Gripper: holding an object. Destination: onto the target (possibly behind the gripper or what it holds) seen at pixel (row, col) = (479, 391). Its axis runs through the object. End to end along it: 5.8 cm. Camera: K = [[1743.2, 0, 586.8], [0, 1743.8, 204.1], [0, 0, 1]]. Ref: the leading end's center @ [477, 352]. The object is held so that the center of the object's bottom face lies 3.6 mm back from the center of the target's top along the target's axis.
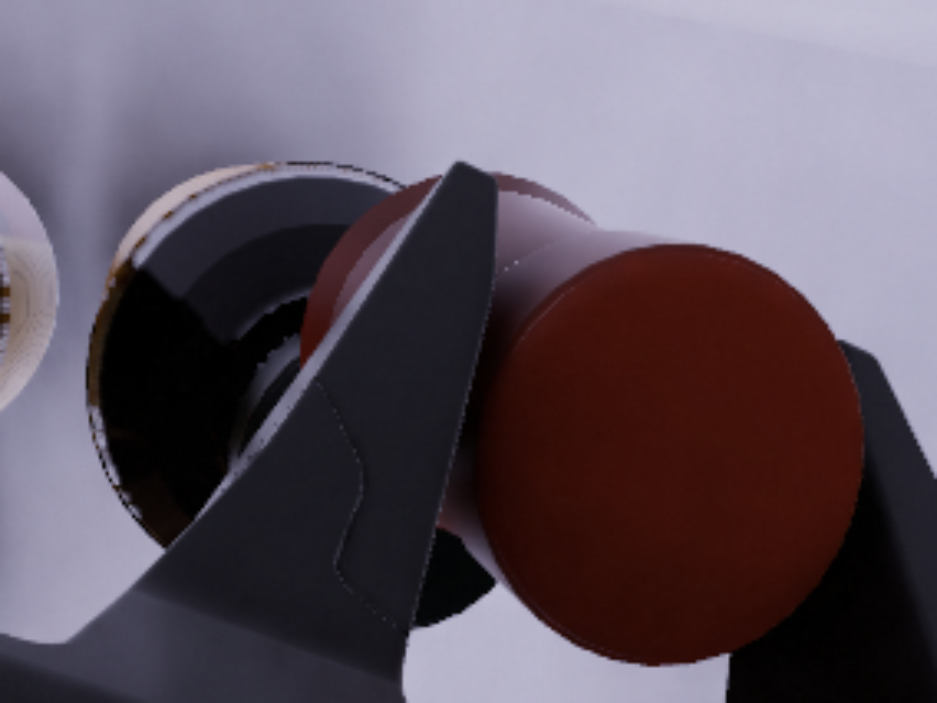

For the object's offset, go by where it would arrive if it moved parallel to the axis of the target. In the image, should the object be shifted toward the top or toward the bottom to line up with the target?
Toward the bottom
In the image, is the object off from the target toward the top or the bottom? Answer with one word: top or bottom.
top
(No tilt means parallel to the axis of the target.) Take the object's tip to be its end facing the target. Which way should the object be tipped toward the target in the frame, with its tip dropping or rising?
dropping
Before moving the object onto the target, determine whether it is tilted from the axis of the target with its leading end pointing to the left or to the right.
left
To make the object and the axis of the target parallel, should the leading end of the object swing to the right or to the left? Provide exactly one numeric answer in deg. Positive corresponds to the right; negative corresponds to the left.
5
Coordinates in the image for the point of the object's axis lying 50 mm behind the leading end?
[649, 430]
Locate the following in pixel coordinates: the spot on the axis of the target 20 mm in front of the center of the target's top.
[422, 512]
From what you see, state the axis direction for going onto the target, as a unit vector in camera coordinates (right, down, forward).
[-0.26, 0.00, 0.97]
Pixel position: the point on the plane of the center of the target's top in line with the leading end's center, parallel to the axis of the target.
[471, 349]
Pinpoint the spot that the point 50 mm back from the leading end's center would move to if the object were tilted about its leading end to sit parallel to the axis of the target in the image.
[600, 405]
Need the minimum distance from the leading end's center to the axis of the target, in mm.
16.5 mm
